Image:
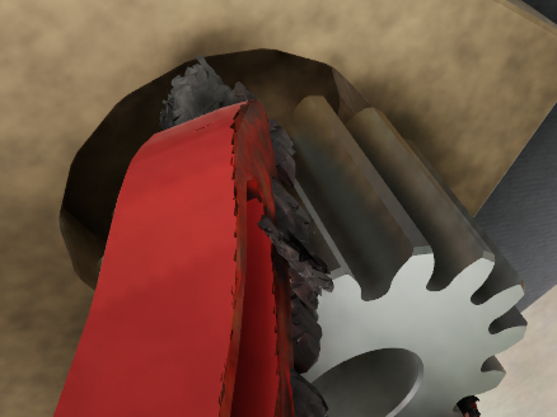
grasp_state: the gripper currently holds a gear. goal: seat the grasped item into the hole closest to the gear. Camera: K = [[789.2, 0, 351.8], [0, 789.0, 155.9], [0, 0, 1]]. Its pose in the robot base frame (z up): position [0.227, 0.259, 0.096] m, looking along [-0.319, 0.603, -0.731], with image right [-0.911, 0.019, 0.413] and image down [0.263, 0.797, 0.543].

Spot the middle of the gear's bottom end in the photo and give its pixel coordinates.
x=271, y=235
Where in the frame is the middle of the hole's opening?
x=234, y=199
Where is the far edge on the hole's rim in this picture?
x=287, y=295
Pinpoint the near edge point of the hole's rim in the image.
x=164, y=71
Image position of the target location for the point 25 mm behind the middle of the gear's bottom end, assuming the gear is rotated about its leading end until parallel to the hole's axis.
x=354, y=388
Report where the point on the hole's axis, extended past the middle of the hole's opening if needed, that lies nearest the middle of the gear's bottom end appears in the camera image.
x=252, y=232
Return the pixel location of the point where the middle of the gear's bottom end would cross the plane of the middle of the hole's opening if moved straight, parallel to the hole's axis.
x=253, y=202
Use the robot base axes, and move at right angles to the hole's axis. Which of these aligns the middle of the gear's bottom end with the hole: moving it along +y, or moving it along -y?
-y
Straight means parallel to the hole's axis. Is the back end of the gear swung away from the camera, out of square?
Yes
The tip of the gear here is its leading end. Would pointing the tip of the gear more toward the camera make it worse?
Yes
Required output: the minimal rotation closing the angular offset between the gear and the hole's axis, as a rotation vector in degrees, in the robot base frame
[4, 0, 0]
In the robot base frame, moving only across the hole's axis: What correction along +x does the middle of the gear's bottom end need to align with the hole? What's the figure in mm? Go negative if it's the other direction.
2.3
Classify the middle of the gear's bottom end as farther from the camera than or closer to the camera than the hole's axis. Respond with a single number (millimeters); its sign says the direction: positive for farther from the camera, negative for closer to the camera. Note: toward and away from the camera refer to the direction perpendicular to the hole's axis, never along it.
2.1
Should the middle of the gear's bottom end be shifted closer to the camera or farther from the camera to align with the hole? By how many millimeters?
Closer, 2.1 mm
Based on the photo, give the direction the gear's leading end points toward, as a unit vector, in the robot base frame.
[0.00, -0.08, -1.00]
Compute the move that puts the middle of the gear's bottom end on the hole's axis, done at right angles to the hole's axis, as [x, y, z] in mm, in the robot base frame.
[2.3, -1.5, 0.0]
